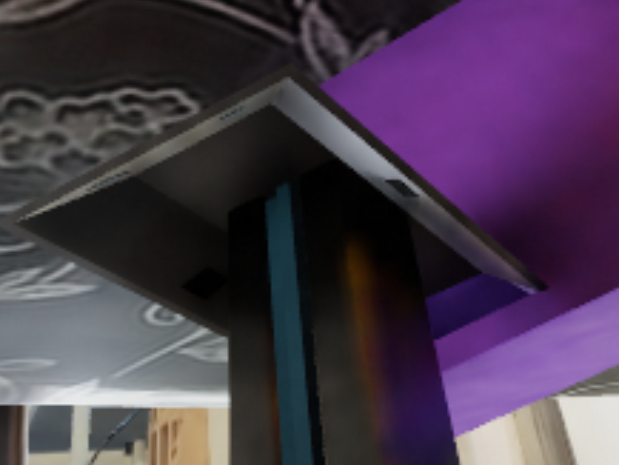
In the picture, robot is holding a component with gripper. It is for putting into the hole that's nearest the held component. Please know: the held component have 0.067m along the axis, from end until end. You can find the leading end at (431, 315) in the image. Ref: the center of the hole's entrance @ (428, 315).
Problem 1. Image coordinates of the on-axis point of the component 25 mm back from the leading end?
(344, 257)
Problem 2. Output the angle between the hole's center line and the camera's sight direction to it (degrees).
37
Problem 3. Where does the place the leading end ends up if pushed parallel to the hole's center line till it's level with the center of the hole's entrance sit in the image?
(436, 317)
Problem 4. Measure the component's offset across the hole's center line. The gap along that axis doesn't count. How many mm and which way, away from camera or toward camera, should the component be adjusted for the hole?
1.6 mm away from the camera.
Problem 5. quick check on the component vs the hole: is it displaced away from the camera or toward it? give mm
toward the camera, 1.6 mm
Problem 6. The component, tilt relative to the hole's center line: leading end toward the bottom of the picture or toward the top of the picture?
Down
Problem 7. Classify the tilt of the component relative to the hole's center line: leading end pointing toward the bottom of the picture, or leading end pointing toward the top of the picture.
Down
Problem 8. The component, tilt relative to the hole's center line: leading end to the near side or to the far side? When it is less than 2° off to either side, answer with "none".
none
